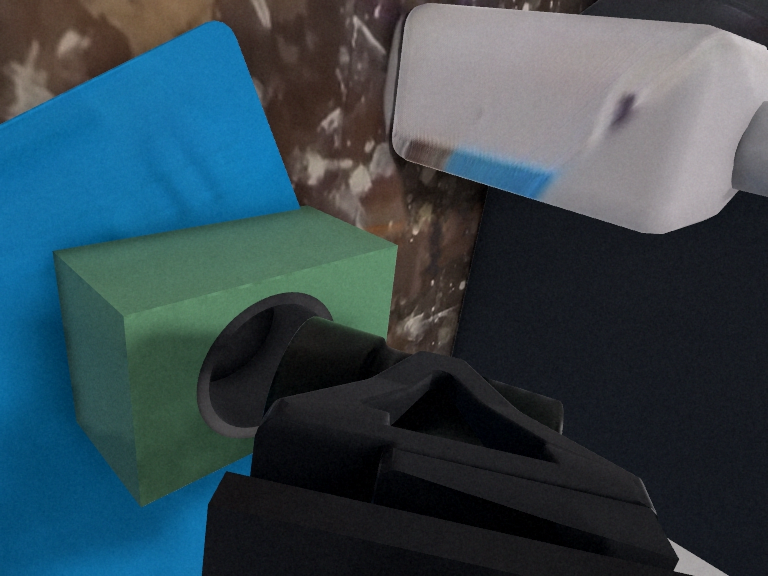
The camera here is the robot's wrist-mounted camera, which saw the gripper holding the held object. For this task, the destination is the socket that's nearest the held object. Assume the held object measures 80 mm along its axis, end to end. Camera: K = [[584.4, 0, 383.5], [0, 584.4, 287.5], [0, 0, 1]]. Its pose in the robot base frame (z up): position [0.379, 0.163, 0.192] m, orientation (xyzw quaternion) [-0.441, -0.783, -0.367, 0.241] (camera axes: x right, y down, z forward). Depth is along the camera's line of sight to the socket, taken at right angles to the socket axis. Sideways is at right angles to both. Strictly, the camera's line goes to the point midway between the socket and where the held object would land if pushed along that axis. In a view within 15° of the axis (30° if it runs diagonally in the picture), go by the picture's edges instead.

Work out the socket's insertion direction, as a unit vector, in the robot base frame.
[0.00, 0.00, -1.00]
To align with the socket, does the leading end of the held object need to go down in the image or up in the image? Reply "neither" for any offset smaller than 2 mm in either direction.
neither
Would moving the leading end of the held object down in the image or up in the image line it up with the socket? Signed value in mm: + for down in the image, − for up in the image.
0.4
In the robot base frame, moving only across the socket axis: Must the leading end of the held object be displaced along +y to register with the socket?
yes
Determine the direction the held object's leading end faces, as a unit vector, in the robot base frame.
[0.21, -0.45, -0.87]
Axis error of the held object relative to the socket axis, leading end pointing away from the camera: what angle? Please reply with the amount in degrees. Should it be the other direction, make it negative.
-24
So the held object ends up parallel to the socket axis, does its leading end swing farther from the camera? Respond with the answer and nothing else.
yes
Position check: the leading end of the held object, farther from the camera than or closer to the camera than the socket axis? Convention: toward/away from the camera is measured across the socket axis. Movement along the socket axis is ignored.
closer
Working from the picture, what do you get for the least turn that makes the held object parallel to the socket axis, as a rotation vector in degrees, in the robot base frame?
[27, 12, 0]
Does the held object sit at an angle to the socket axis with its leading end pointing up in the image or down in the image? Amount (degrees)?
17° down
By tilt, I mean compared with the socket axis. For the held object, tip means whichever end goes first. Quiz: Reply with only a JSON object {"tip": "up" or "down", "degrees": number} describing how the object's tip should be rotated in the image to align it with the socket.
{"tip": "up", "degrees": 17}
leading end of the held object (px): (293, 380)
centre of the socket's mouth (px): (272, 366)
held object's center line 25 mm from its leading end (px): (367, 406)
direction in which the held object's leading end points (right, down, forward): [-0.94, -0.29, 0.17]
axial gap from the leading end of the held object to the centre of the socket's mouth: 14.2 mm
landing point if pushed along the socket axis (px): (267, 361)
